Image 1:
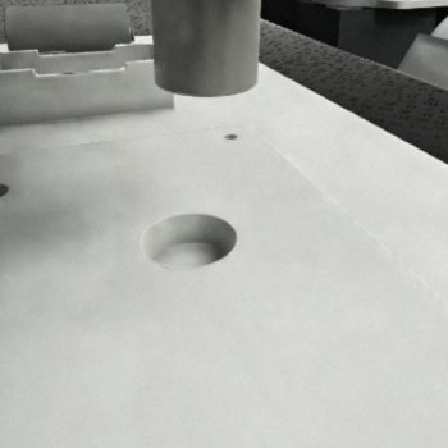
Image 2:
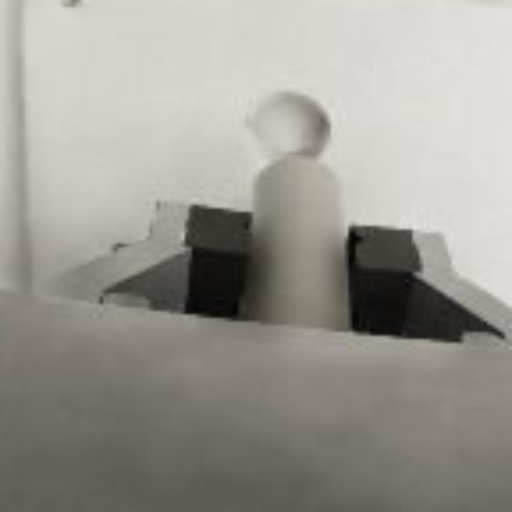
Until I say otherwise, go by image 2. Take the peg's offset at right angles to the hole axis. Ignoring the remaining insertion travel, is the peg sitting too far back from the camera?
No.
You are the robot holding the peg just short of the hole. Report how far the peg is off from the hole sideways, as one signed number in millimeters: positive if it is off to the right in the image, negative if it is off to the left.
+3 mm
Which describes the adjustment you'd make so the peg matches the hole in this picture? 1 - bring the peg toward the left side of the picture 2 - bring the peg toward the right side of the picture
1
